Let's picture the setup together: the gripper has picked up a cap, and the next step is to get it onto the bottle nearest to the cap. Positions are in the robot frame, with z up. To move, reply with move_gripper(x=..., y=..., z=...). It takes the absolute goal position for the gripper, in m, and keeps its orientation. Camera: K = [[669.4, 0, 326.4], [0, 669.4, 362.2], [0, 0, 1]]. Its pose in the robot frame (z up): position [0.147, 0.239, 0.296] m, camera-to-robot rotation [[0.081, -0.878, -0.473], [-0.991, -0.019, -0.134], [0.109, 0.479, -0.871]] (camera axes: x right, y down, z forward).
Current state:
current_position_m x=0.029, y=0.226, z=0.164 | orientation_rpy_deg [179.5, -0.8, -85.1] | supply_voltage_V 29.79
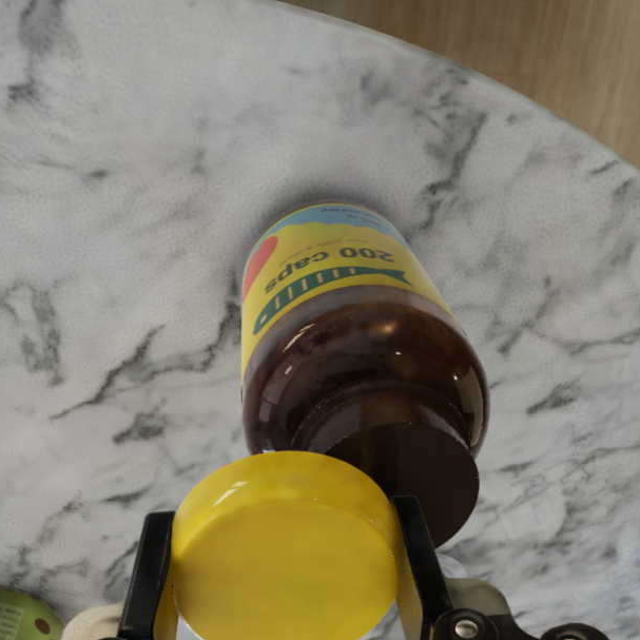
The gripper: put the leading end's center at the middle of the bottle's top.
move_gripper(x=0.032, y=0.197, z=0.152)
